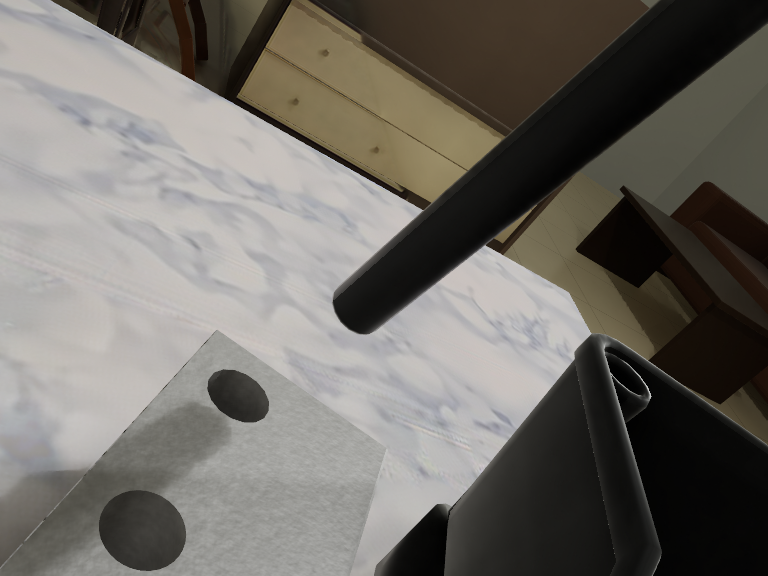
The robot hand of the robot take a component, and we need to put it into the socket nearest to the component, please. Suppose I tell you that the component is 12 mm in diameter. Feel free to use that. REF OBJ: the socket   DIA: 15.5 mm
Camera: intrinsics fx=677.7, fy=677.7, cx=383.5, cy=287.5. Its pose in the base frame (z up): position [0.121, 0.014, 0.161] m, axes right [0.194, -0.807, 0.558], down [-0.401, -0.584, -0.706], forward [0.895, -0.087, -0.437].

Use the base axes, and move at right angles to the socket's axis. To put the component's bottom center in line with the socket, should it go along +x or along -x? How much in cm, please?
0.06 cm -x
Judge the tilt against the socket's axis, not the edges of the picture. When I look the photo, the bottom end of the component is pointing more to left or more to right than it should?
left
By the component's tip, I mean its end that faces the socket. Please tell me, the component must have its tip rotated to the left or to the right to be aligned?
To the right.
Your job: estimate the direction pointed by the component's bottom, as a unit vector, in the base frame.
[0.19, 0.15, -0.97]
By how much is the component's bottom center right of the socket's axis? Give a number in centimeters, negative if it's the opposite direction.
0.91
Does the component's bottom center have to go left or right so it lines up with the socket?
left
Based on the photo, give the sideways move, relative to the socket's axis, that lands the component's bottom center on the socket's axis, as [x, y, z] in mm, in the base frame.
[-0.6, 9.1, 0.0]
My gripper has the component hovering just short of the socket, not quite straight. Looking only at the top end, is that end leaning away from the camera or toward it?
Toward the camera.
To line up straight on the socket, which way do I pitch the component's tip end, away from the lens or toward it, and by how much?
Toward the lens, 11°
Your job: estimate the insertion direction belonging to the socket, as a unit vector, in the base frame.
[0.00, 0.00, -1.00]
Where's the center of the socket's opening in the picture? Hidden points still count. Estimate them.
(238, 395)
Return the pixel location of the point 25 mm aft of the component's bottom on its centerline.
(433, 244)
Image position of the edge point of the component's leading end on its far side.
(365, 296)
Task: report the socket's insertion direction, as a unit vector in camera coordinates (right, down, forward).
[-0.56, 0.71, 0.44]
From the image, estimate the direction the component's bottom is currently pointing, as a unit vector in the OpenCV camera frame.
[-0.63, 0.52, 0.58]
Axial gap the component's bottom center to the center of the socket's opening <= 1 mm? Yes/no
no
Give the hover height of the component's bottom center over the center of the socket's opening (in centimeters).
3.55
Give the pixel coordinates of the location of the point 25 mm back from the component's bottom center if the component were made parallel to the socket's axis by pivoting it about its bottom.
(423, 221)
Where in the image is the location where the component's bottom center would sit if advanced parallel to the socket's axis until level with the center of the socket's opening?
(272, 416)
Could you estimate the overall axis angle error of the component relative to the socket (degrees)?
14
